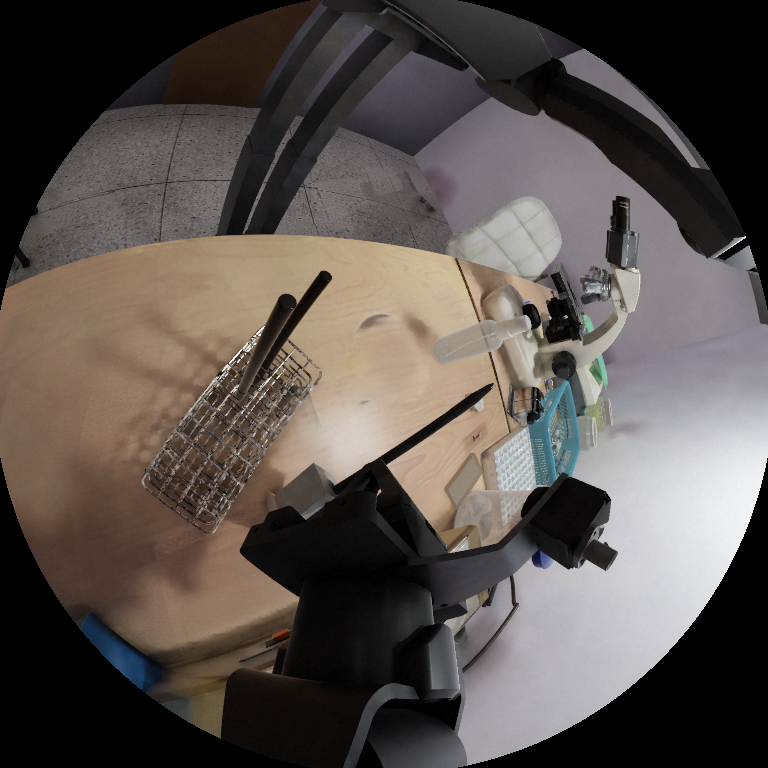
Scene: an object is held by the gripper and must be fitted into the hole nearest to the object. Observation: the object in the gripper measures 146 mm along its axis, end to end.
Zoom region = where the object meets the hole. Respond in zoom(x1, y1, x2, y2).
zoom(280, 450, 380, 550)
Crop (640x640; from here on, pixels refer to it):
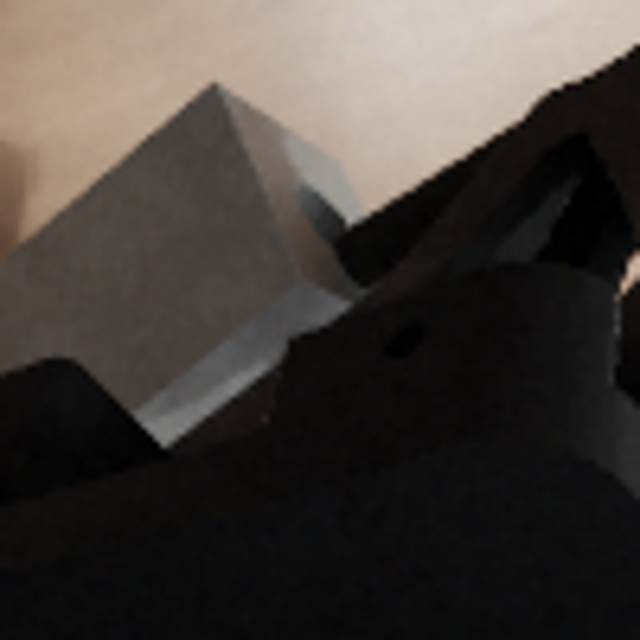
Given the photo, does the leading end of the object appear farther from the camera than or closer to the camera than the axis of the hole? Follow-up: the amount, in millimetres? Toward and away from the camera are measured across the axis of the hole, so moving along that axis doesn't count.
Hard to tell from this view: somewhere between 11 mm closer and 0 mm. A closer look or another angle would help.
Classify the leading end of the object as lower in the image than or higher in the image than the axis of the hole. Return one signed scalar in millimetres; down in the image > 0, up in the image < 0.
5
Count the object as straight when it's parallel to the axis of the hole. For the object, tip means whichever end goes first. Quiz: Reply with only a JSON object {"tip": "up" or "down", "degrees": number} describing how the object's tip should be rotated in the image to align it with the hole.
{"tip": "down", "degrees": 8}
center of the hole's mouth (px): (328, 222)
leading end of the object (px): (349, 264)
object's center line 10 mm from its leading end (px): (419, 223)
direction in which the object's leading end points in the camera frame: [-0.83, 0.55, -0.06]
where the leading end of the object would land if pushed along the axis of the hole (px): (343, 269)
